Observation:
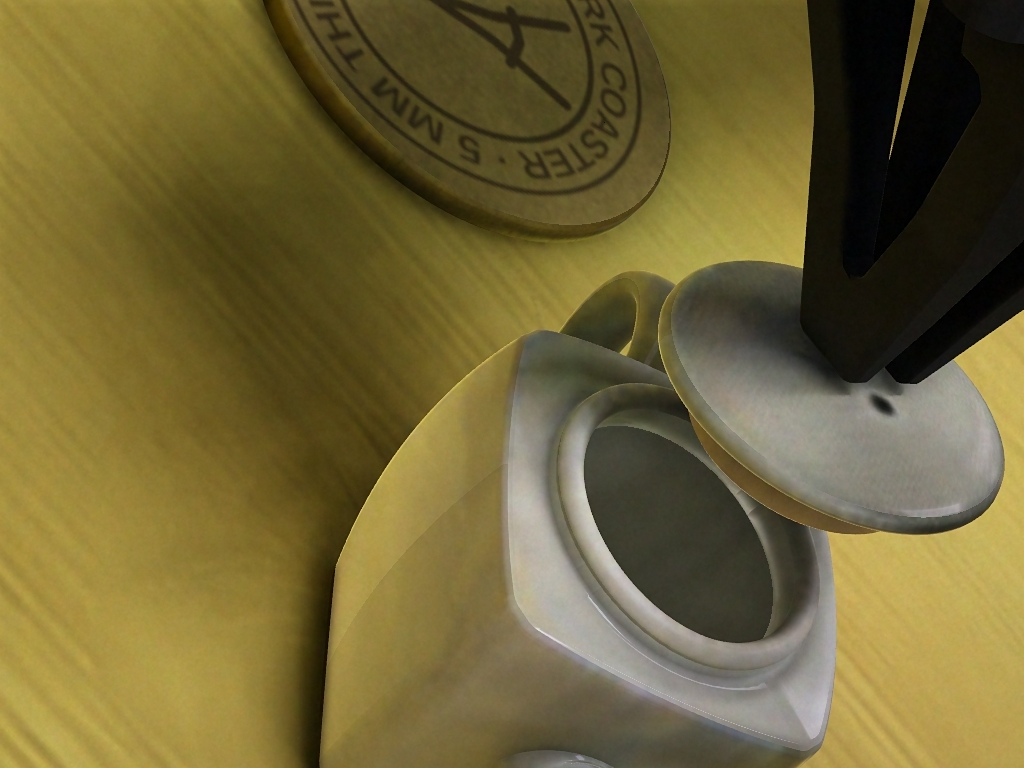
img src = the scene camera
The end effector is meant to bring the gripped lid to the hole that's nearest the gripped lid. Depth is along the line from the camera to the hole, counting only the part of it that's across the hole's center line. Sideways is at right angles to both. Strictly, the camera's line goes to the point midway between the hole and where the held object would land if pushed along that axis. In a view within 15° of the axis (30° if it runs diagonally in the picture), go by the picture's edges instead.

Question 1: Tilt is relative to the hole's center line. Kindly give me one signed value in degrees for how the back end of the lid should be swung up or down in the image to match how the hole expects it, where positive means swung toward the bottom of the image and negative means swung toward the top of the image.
+16°
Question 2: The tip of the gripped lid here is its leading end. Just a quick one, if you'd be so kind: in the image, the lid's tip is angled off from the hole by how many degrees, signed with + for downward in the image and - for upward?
+16°
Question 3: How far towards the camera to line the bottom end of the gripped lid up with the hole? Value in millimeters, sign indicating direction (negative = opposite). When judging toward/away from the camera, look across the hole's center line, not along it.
10
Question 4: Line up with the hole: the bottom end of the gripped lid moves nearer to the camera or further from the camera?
nearer
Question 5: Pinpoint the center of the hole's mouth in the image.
(697,518)
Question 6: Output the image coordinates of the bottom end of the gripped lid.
(798,447)
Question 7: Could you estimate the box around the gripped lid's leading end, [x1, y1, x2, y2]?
[685, 361, 909, 537]
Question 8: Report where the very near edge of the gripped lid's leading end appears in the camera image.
(740,491)
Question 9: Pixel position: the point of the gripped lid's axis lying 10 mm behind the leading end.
(829,398)
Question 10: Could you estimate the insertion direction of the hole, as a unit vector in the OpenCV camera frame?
[-0.59, 0.51, 0.63]
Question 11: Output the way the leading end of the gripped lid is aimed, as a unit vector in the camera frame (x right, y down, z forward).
[-0.40, 0.72, 0.56]
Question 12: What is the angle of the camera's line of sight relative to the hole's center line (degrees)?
52°
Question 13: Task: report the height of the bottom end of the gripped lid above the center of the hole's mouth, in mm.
15 mm
